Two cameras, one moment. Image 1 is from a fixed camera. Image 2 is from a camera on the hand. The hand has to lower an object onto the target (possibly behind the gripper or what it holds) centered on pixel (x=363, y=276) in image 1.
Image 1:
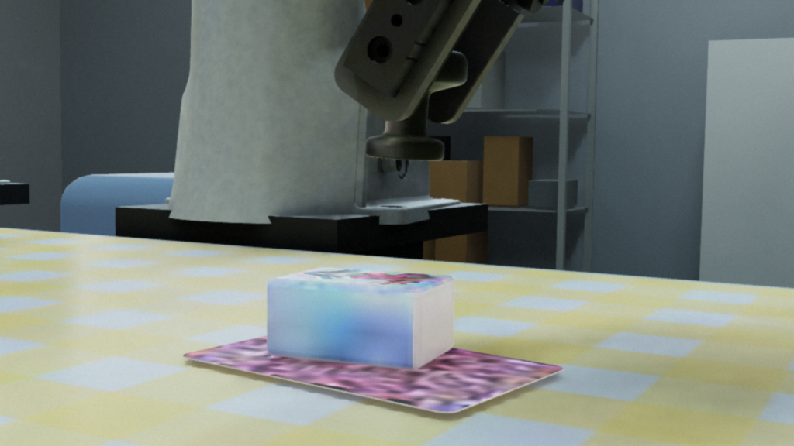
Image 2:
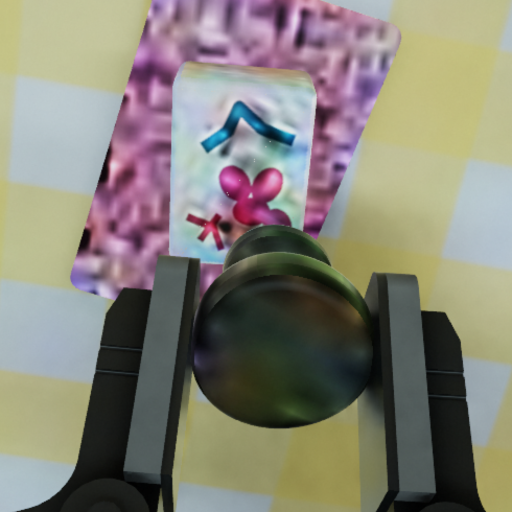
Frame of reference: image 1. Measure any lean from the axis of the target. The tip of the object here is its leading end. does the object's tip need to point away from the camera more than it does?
no
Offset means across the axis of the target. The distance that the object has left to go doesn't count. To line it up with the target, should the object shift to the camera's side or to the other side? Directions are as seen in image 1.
the camera's side
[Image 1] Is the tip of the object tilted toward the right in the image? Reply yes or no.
no
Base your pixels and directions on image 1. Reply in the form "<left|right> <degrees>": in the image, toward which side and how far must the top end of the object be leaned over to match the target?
left 2.4
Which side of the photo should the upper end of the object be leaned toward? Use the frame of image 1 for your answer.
The left.
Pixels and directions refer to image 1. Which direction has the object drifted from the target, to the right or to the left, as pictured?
It has drifted to the right.
